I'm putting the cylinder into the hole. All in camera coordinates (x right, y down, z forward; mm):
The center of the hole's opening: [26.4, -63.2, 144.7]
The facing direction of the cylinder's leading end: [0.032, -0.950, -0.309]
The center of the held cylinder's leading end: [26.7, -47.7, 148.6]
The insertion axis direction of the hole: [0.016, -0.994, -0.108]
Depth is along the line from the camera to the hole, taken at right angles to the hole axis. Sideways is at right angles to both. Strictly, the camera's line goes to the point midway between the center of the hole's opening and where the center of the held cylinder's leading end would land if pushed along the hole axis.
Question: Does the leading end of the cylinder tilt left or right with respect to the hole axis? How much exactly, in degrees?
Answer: Right, 2.9°

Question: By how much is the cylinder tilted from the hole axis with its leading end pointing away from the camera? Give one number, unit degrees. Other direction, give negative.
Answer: -11.5

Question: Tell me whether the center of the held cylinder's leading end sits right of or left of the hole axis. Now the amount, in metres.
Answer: 0.000 m

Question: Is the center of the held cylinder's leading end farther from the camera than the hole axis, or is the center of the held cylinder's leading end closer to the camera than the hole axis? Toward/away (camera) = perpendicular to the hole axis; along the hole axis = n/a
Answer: Farther
